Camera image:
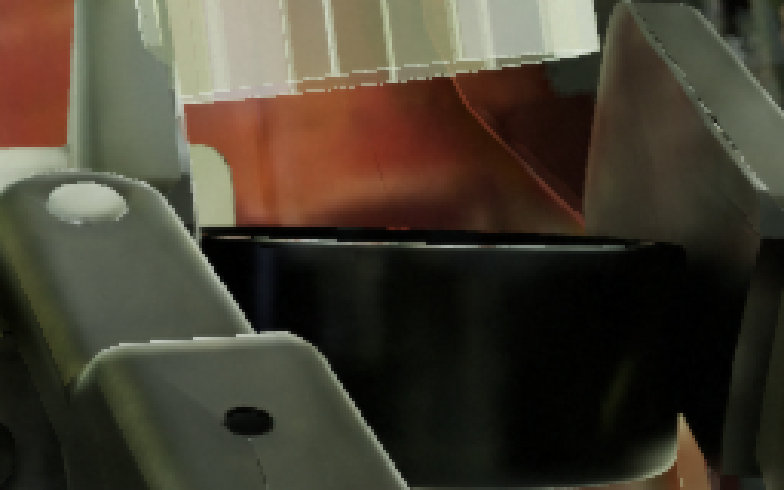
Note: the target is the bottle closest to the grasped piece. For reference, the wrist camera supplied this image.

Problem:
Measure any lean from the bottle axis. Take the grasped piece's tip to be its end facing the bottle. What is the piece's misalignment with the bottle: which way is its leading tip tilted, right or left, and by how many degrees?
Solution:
Right, 8.3 degrees
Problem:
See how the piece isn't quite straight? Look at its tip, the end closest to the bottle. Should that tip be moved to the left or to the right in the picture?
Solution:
Left
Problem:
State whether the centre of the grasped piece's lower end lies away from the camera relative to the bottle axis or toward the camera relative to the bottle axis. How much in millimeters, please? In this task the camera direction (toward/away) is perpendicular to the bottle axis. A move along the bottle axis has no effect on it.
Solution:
Hard to tell from this view: somewhere between 9.0 mm toward and 21.0 mm away. A closer look or another angle would help.
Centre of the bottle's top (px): [366, 79]
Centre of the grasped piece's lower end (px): [407, 233]
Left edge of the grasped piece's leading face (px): [141, 224]
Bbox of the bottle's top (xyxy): [146, 50, 594, 105]
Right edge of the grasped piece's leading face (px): [683, 243]
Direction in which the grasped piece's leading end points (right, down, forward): [0.03, -0.99, 0.12]
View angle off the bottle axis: 88.2°
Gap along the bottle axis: 12.0 mm
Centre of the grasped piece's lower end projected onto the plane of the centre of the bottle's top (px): [387, 76]
